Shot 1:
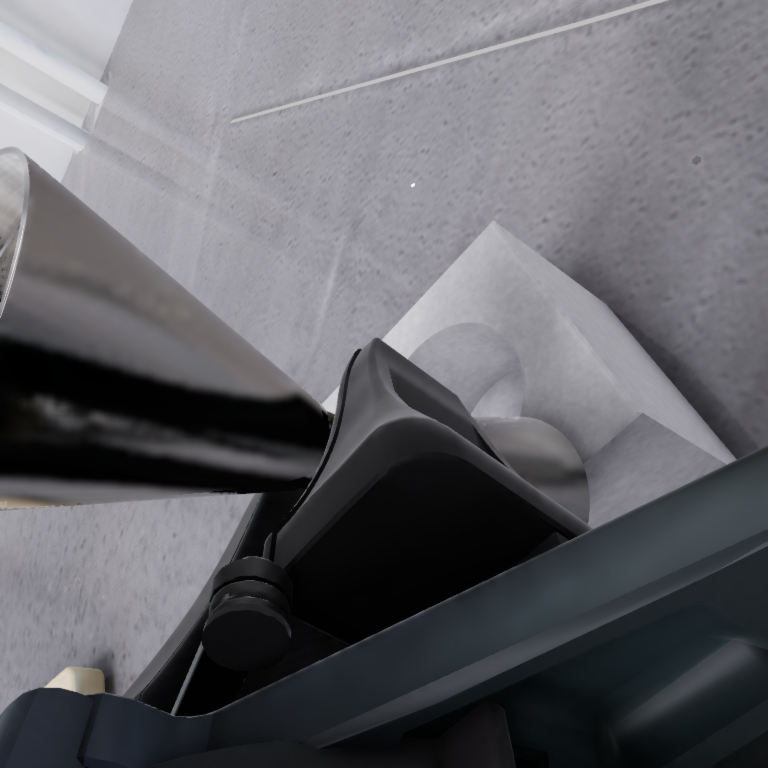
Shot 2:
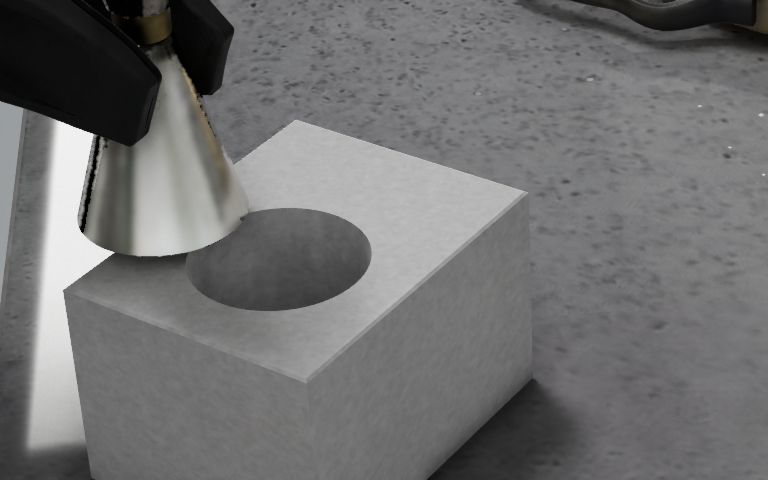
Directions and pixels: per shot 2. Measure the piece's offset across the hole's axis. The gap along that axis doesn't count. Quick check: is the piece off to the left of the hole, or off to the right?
It's off to the left.
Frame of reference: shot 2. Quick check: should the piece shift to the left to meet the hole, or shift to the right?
It should shift to the right.
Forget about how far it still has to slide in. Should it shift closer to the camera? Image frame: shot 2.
Yes
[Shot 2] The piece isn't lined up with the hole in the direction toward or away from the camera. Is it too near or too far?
Too far
